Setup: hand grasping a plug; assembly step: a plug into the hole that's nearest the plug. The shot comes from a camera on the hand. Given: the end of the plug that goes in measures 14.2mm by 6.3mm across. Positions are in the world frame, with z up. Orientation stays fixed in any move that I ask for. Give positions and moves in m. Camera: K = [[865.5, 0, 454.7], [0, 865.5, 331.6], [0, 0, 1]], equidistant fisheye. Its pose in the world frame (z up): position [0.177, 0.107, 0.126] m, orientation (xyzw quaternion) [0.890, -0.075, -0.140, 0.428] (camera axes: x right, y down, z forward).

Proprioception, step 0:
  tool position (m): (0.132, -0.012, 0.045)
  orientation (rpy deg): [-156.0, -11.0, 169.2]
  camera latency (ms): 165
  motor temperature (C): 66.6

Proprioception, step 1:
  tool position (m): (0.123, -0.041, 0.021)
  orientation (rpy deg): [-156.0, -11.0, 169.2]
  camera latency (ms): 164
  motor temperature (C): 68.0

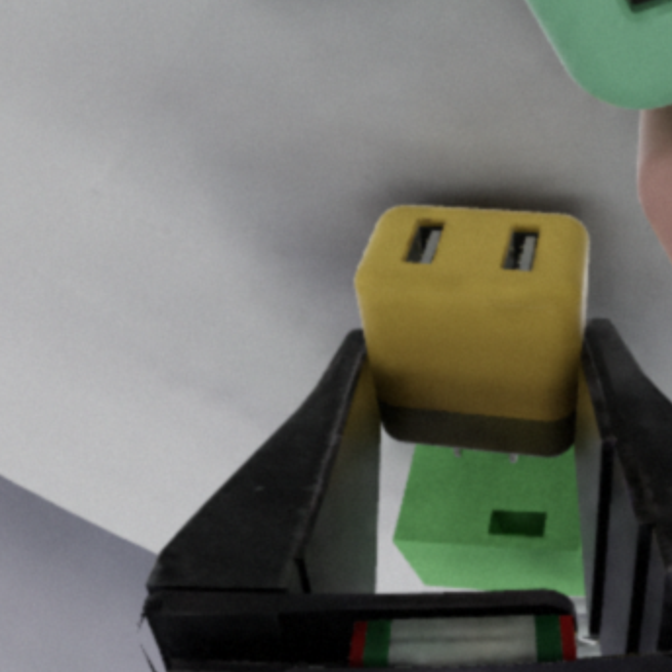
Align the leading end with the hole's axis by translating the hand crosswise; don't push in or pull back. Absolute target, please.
(0.123, -0.041, 0.021)

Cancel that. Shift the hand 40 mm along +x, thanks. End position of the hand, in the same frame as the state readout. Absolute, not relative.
(0.163, -0.041, 0.021)
